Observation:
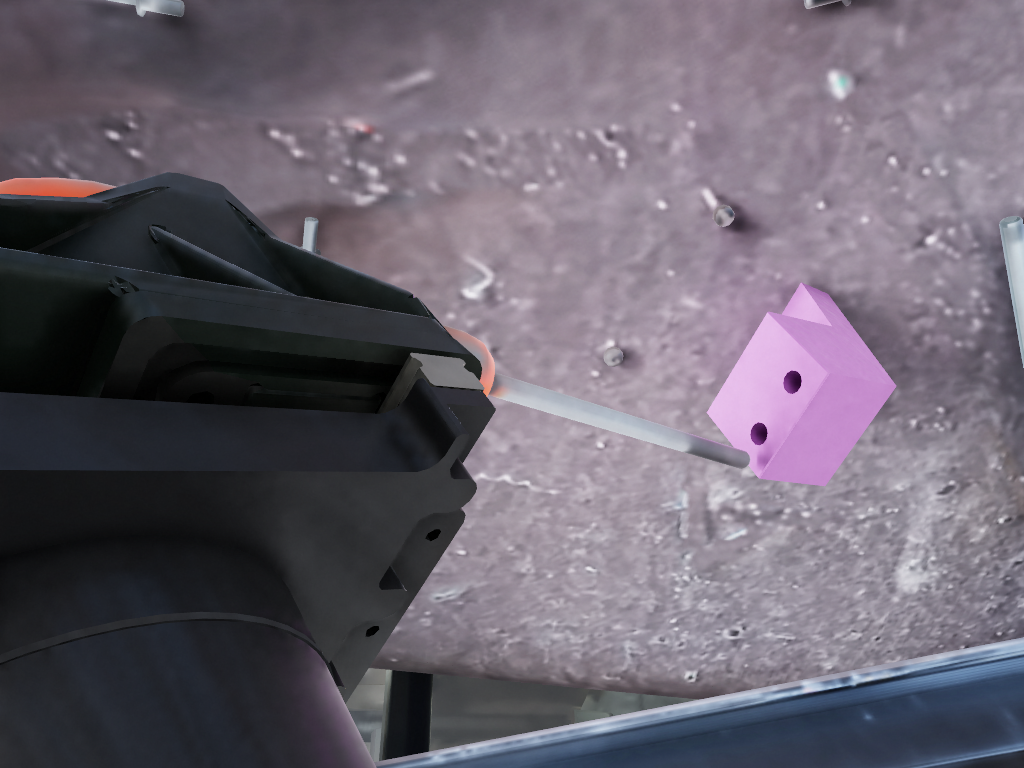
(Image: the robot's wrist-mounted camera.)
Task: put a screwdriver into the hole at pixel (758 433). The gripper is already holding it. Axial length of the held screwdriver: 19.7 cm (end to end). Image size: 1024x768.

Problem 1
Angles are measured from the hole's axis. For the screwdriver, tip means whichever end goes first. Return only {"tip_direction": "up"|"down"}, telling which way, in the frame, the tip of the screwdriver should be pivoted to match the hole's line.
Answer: {"tip_direction": "up"}
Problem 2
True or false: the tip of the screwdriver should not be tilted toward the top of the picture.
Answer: False
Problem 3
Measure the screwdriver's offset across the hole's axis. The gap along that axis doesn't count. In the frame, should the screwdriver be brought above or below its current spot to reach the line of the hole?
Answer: Above
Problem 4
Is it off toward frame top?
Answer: No
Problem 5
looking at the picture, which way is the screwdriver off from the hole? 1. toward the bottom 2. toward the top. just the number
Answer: 1
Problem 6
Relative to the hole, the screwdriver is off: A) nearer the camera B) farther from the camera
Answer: A
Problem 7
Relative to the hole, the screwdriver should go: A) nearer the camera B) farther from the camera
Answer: B
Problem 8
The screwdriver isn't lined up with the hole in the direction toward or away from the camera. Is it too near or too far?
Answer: Too near
